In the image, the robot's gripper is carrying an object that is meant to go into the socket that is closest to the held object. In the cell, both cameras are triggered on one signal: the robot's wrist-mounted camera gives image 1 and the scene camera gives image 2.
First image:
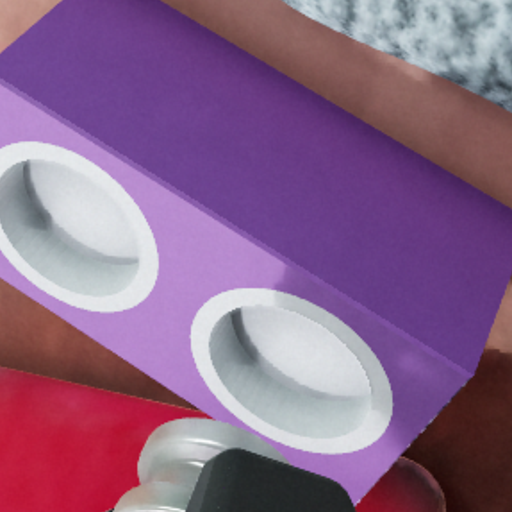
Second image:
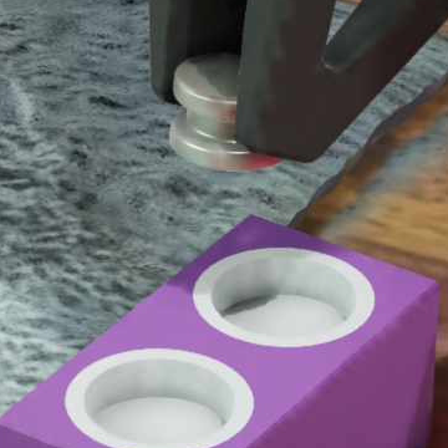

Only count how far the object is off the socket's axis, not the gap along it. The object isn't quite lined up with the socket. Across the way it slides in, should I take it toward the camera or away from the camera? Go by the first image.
away
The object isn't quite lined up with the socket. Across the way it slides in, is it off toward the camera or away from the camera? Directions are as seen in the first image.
toward
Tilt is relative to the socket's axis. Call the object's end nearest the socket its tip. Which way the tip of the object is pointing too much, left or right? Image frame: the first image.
It points too much to the left.
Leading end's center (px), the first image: [225, 474]
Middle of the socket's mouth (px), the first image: [287, 373]
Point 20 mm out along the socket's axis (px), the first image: [216, 504]
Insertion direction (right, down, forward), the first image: [0.45, -0.52, 0.72]
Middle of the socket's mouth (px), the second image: [284, 296]
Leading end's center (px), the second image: [229, 146]
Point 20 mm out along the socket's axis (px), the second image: [288, 176]
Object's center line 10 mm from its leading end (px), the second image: [234, 81]
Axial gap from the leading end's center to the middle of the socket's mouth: 22 mm
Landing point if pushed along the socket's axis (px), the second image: [225, 280]
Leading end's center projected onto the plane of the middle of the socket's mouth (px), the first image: [307, 326]
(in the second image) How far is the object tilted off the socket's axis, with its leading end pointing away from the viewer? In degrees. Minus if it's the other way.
-5
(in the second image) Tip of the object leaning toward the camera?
Yes
